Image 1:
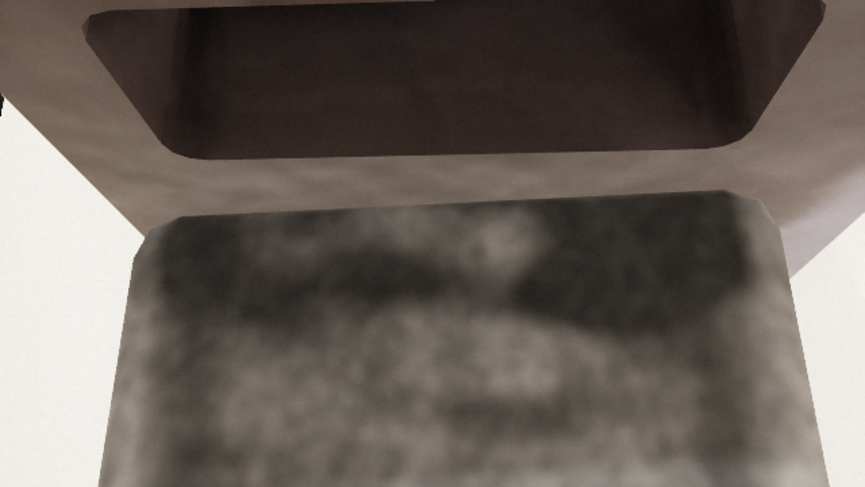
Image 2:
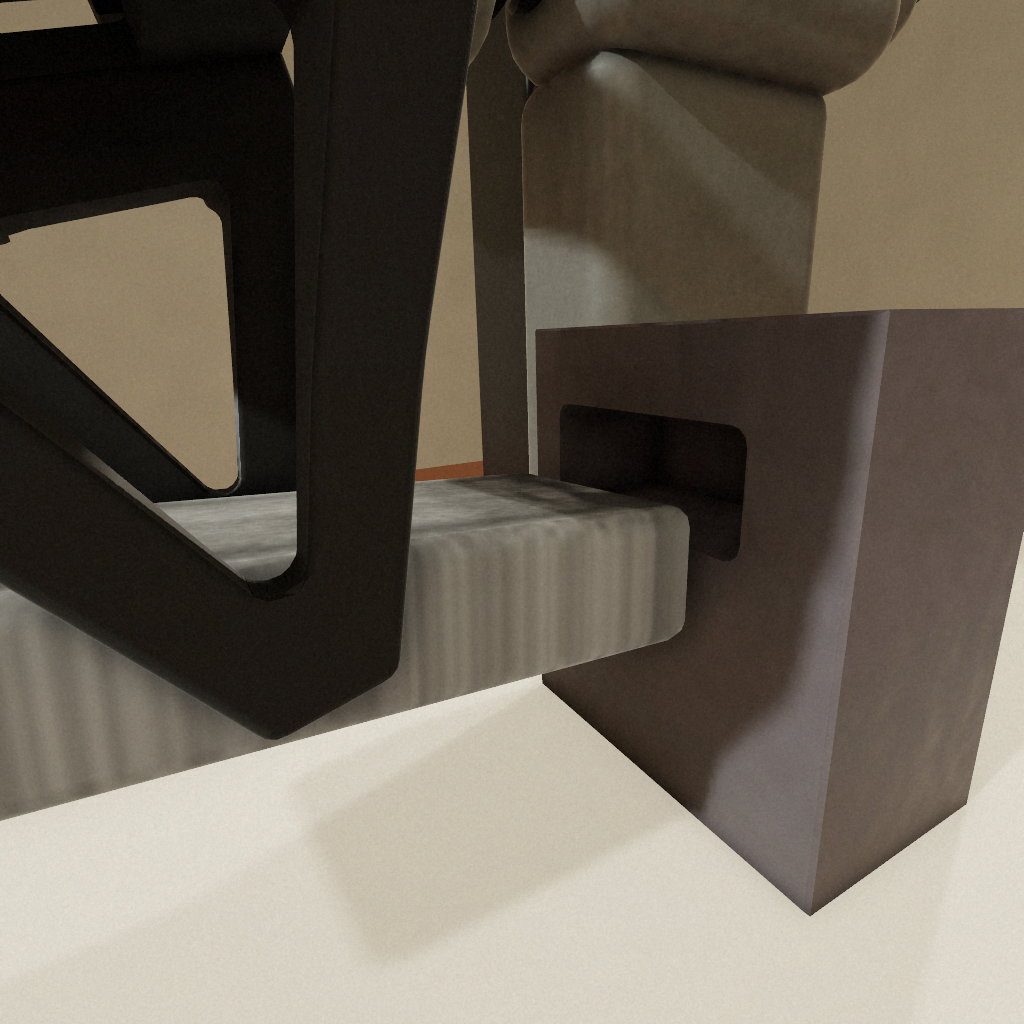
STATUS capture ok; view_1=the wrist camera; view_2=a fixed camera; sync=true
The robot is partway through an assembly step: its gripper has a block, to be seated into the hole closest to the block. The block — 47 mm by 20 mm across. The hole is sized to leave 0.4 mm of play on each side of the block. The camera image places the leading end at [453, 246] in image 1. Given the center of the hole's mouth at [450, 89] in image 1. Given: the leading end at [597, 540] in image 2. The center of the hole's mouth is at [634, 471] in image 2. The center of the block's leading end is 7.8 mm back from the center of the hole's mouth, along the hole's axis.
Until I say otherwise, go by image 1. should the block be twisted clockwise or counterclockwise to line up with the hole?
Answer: clockwise
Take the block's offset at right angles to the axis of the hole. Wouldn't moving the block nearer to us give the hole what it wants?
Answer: Yes
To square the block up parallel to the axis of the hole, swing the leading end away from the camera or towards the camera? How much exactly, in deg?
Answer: 3 deg towards
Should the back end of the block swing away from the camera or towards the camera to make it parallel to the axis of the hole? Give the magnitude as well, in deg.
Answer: 3 deg away
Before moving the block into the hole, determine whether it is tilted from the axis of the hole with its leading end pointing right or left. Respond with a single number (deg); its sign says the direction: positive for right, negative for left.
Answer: 0
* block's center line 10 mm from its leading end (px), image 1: [455, 364]
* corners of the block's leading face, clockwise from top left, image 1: [140, 206], [767, 175], [711, 278], [224, 297]
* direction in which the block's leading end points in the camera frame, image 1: [0.00, -0.91, 0.41]
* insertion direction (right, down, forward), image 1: [0.00, -0.93, 0.36]
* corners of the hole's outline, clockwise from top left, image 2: [559, 402], [748, 427], [738, 567], [560, 500]
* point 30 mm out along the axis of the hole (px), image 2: [482, 496]
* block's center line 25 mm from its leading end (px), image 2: [469, 560]
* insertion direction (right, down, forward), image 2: [0.87, -0.16, 0.46]
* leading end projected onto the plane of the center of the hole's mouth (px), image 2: [632, 533]
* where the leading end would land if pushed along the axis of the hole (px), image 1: [452, 160]
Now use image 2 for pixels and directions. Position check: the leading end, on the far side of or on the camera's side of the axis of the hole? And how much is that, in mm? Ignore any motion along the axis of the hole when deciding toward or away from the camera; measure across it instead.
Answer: 3.9 mm to the far side
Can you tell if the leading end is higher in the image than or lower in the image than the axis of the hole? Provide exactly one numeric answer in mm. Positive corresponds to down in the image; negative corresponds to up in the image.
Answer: 10.8
